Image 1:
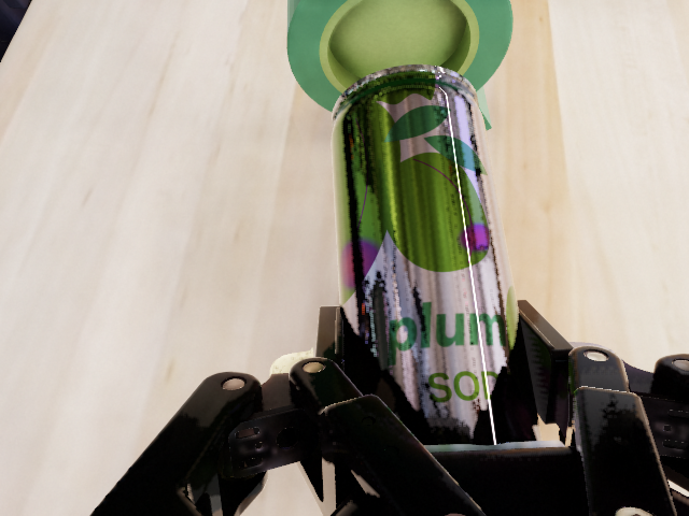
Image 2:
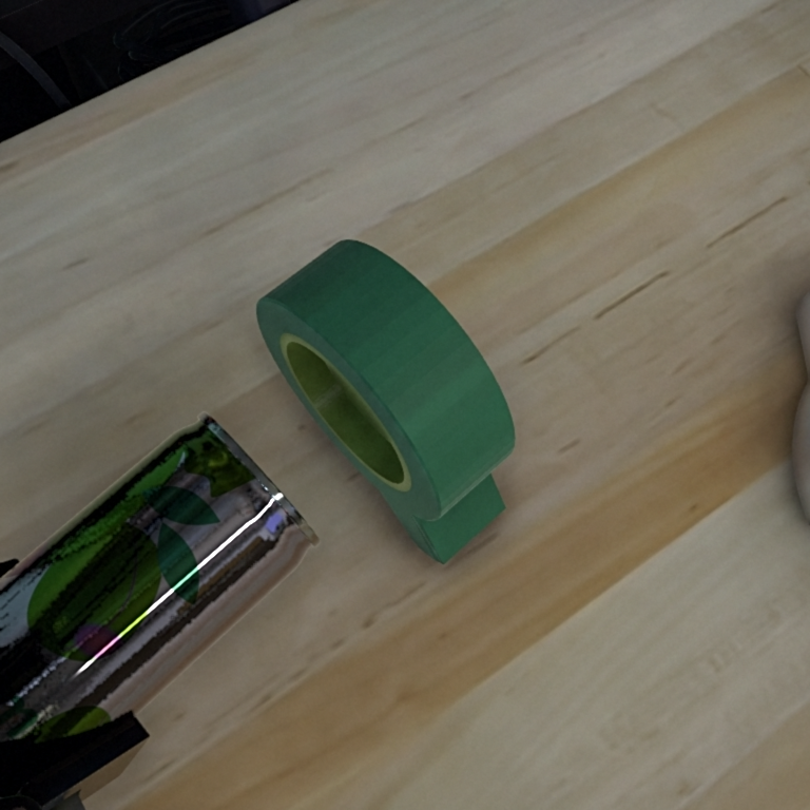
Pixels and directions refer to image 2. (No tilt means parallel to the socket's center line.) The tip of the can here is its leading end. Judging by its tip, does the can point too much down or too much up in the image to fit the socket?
up
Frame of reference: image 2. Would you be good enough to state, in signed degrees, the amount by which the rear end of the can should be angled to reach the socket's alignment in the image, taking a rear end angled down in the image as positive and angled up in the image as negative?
-2°
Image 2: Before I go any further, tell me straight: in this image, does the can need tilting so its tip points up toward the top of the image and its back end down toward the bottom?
No
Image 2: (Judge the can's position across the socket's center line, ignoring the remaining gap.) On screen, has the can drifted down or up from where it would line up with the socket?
Up
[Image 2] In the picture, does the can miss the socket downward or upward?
It misses upward in the picture.
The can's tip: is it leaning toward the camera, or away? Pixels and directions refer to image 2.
toward
